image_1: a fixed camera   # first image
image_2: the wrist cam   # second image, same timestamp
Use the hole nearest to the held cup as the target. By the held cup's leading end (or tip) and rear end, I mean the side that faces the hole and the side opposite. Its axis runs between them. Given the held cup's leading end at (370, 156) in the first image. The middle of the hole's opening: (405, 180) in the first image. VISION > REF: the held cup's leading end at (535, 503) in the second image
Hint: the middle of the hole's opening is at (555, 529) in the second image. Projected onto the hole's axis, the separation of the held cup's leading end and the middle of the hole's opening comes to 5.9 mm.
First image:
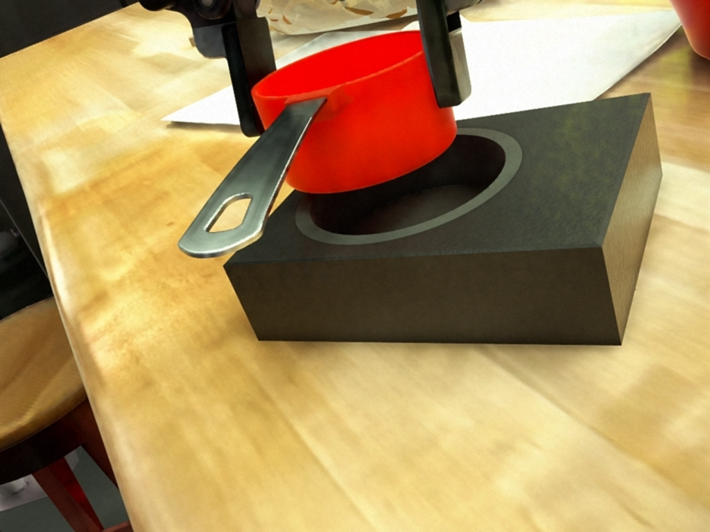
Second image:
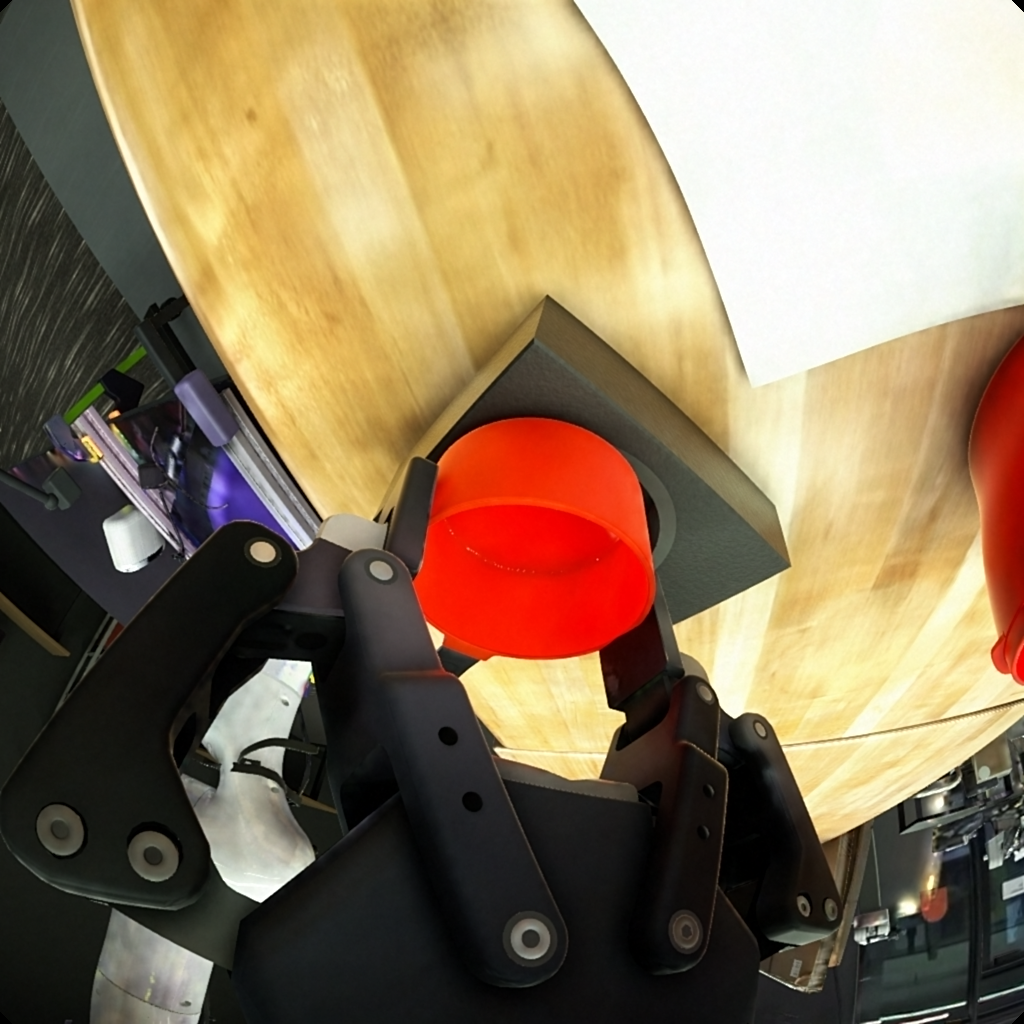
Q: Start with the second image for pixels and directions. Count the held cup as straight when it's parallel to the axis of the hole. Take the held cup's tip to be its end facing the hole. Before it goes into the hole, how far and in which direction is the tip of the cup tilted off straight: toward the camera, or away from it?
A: 2° away from the camera
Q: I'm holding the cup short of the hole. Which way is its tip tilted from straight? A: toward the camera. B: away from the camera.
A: B
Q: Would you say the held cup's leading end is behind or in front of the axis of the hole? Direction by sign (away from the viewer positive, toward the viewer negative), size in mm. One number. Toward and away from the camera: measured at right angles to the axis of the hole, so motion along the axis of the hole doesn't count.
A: -15.8
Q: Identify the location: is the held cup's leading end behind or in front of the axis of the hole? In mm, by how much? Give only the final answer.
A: 15.8 mm in front
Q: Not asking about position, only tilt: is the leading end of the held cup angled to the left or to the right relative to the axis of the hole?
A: left
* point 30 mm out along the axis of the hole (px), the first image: (377, 94)
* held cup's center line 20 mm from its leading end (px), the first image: (354, 100)
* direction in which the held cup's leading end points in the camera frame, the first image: [0.28, 0.86, 0.43]
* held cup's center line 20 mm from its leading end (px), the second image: (529, 556)
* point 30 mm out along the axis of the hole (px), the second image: (544, 608)
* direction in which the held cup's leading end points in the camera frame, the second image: [0.12, -0.68, 0.72]
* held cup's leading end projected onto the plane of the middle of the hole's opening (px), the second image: (538, 489)
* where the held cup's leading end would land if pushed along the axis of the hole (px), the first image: (376, 172)
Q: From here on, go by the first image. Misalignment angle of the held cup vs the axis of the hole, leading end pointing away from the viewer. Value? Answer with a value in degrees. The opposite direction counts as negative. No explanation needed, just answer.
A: -3
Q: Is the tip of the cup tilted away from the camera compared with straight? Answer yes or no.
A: no
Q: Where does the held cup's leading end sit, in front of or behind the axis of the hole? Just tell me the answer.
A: behind
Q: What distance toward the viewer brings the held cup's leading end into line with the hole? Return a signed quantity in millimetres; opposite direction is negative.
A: +15.3
